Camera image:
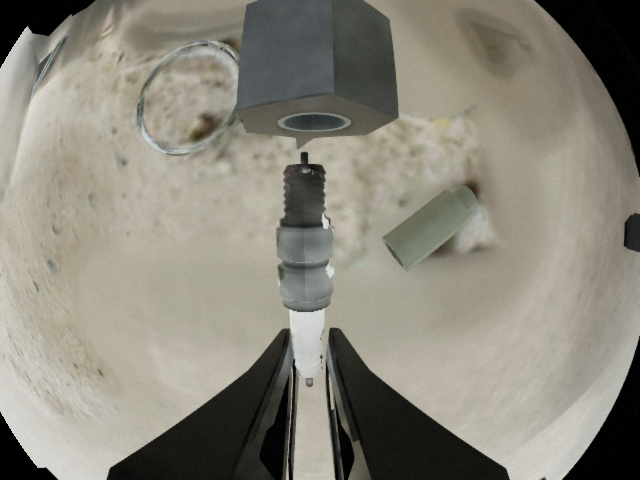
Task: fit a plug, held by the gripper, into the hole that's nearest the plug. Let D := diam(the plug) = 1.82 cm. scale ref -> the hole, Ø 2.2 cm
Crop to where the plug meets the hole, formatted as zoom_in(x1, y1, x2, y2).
zoom_in(100, 20, 480, 400)
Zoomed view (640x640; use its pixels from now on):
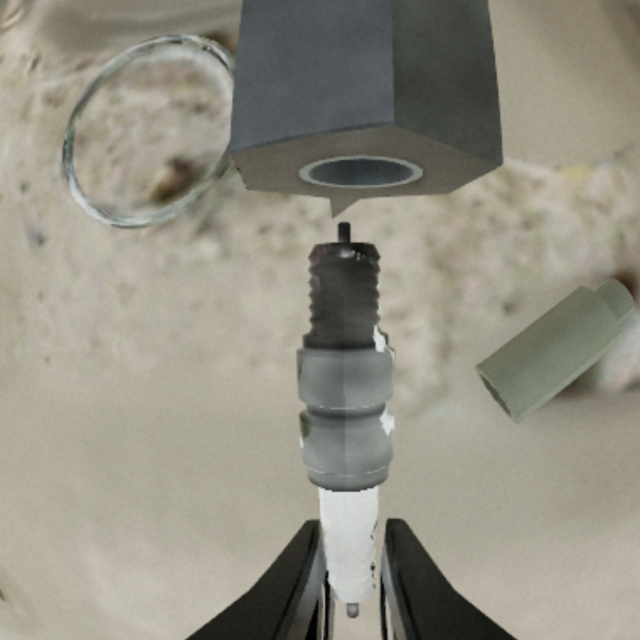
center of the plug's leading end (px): [344, 220]
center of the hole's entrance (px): [360, 173]
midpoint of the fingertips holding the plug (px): [352, 541]
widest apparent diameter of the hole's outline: 105 px
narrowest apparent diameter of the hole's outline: 27 px
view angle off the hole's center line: 75°
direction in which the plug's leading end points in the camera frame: [0.00, -0.98, -0.20]
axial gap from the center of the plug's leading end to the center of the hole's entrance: 12.1 mm
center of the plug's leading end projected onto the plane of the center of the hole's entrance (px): [344, 157]
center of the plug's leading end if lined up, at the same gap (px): [361, 229]
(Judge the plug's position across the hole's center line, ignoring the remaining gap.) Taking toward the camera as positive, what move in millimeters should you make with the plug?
-11.8 mm
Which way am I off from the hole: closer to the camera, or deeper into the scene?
Closer to the camera.
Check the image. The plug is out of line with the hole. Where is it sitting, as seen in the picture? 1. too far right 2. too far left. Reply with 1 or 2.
2
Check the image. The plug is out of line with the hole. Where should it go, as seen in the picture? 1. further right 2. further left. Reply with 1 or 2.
1
